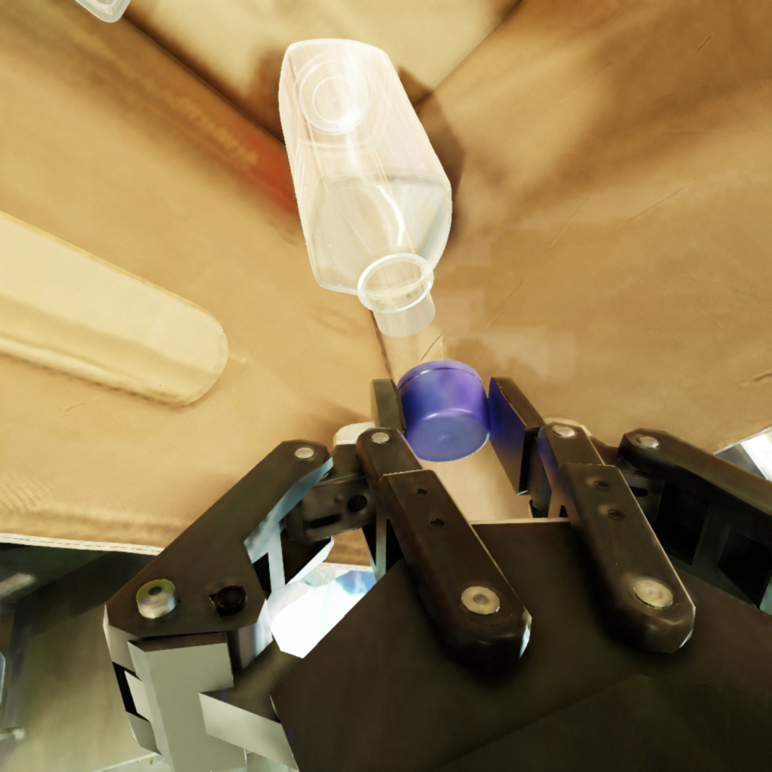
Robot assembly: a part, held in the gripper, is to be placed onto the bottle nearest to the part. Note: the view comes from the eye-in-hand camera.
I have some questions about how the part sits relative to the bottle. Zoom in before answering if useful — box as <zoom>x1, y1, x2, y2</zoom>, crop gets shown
<zoom>320, 230, 540, 450</zoom>
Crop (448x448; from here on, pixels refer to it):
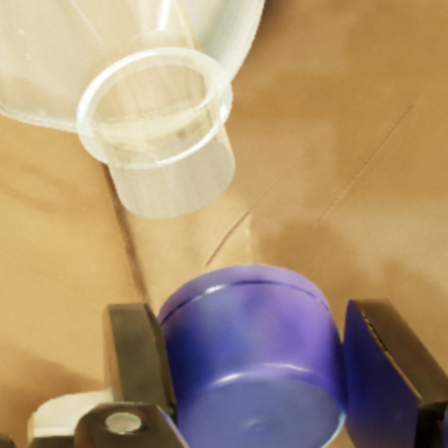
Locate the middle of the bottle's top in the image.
(176, 179)
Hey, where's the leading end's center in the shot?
(240, 322)
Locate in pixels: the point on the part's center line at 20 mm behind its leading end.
(256, 418)
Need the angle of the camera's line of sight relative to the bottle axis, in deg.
50 degrees
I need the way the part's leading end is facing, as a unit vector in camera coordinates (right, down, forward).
[-0.06, -0.75, 0.66]
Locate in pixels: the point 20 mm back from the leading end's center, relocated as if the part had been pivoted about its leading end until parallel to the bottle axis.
(275, 423)
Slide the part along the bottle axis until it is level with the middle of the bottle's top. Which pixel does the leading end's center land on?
(186, 164)
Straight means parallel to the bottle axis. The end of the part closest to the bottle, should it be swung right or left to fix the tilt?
It should be swung left.
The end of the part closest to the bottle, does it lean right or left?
It leans right.
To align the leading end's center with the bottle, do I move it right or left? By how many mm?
left, 2.7 mm
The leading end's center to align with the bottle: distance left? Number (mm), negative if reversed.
2.7
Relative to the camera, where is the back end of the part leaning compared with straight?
Toward the camera
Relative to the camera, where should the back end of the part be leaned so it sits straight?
Away from the camera
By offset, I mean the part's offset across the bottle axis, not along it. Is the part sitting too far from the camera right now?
No
